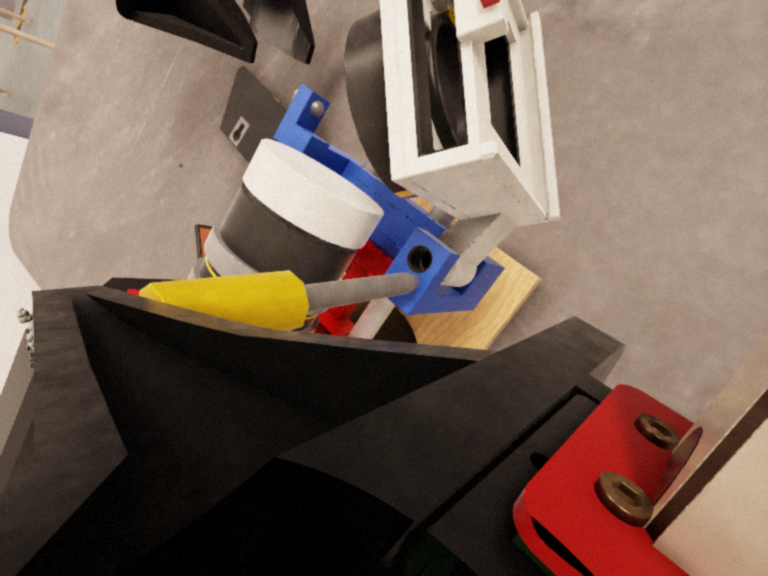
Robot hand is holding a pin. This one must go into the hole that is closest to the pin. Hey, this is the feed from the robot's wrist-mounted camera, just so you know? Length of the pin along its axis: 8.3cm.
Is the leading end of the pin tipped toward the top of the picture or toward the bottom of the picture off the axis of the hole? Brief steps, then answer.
Leading end at (415, 281)
50 mm back along its center line: (293, 300)
If it were straight, that would be at (322, 275)
The difference has a component of 30.2 px toward the bottom of the picture
At about 4.16 px/mm, that's 30.2 / 4.16 = 7.3 mm
Its back end leans asin(7.3 / 50) = 8° that way, so its leading end points toward the top of the picture
=> Up
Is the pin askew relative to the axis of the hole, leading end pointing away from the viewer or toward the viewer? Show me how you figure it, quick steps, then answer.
If it were straight, the pin would be seen about 26° from end-on
It's seen about 37° from end-on
Its back end leans 37 - 26 = 11° away from the viewer, so its leading end points toward the viewer
=> Toward
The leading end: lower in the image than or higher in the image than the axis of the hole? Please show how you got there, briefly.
Leading end at (415, 281), hole at (419, 259)
Gap along the axis ≈ 1.5 mm
Pushed straight in, it lands at (417, 281)
Its miss has a component of 22.5 px toward the bottom of the picture
Scale that way ≈ 2.97 px/mm
Offset = 22.5 / 2.97 = 7.6 mm
=> Lower
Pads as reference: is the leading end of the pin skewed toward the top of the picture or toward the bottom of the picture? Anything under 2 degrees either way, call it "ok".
ok
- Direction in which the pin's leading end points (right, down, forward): [0.66, -0.10, 0.75]
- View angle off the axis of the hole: 25 degrees
